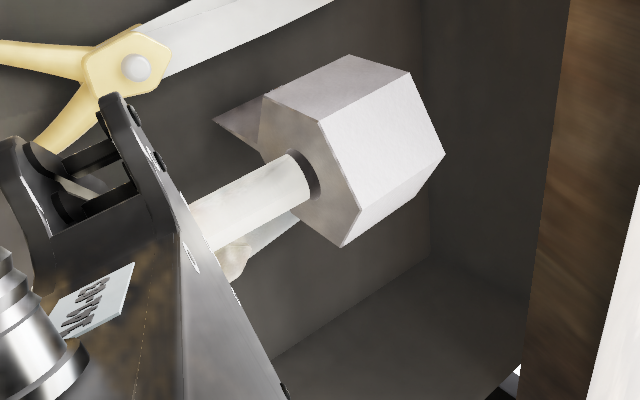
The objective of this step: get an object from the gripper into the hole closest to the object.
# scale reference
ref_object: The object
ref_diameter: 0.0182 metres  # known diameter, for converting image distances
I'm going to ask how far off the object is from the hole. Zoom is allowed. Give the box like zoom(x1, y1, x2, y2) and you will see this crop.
zoom(200, 120, 390, 310)
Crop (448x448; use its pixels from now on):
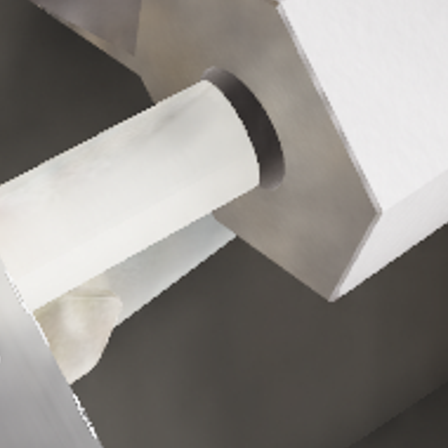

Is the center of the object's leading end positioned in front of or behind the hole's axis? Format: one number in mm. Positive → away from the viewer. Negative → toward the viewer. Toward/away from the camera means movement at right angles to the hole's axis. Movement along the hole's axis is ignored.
0.8

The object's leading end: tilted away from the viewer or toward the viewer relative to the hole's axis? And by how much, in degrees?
10° toward

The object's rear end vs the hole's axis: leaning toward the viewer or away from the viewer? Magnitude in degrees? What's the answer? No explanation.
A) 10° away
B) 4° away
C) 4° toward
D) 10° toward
A

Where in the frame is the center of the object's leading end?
x=230, y=133

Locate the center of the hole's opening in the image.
x=241, y=129

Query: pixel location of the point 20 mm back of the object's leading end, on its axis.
x=116, y=194

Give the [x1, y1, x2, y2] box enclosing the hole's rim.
[199, 66, 284, 189]

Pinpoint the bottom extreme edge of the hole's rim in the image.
x=276, y=188

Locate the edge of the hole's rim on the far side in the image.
x=217, y=143

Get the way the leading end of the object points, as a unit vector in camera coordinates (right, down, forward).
[0.84, -0.47, 0.27]

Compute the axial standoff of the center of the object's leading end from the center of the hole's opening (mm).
1.6

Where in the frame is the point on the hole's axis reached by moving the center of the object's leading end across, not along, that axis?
x=233, y=134

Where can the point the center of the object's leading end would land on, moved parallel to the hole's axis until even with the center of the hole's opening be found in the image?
x=238, y=128
